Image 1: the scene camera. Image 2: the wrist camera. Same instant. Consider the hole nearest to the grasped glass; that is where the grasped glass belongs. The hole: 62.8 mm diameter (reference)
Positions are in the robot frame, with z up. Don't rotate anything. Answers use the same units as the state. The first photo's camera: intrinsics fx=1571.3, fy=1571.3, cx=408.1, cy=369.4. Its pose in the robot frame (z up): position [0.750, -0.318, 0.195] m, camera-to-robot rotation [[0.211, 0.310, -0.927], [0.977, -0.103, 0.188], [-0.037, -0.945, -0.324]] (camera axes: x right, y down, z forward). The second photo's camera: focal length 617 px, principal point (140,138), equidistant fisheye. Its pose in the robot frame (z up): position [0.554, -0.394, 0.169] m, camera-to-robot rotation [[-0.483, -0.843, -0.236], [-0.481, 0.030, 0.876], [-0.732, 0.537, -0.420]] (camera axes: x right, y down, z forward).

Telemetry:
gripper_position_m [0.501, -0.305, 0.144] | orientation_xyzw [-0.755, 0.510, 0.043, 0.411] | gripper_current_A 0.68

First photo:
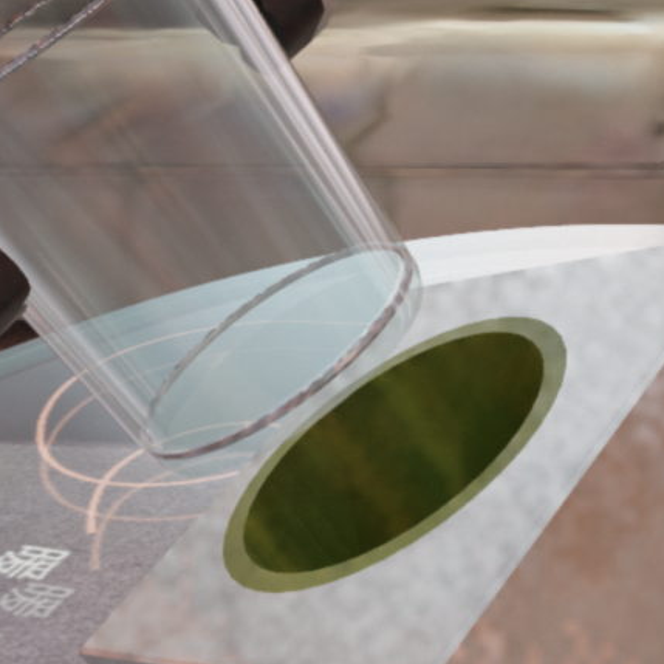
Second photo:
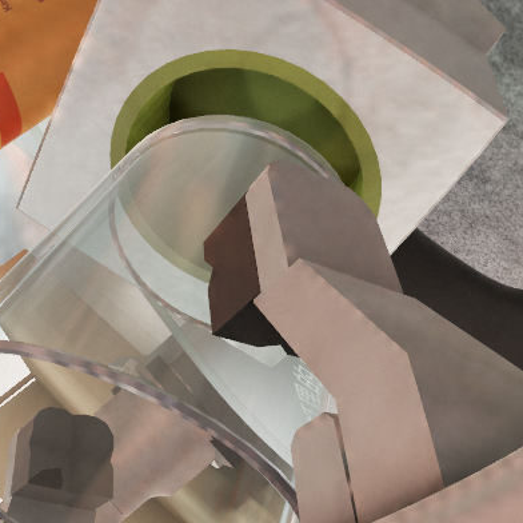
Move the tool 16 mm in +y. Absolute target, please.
[0.501, -0.289, 0.144]

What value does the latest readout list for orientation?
[-0.755, 0.510, 0.043, 0.411]
